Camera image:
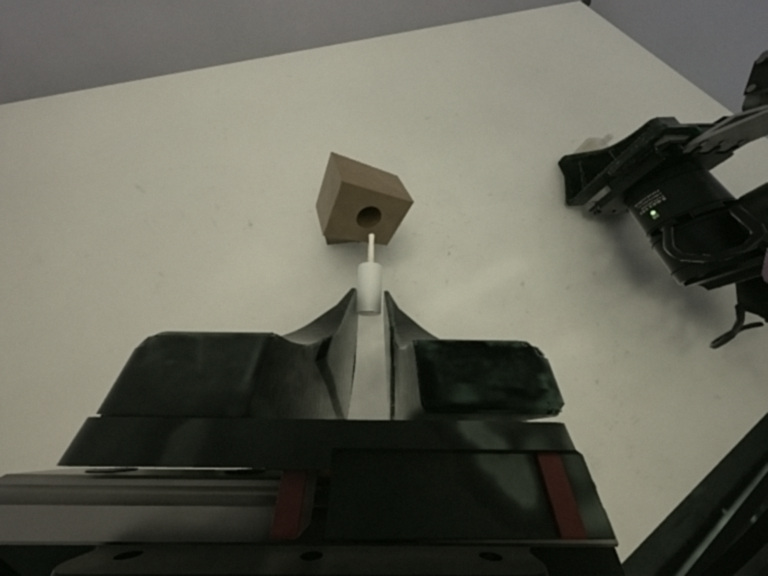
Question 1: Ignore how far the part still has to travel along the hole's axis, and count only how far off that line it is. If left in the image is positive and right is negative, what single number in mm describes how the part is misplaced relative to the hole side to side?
+2.9 mm
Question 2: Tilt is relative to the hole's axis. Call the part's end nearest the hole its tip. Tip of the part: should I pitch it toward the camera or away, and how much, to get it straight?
Away, 11°
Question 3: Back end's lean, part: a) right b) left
b
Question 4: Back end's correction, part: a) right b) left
a
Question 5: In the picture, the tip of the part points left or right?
right
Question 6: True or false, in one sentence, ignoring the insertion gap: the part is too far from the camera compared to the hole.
False, it is not too far from the camera.
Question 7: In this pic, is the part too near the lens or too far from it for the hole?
Too near
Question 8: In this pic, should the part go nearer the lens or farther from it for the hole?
Farther
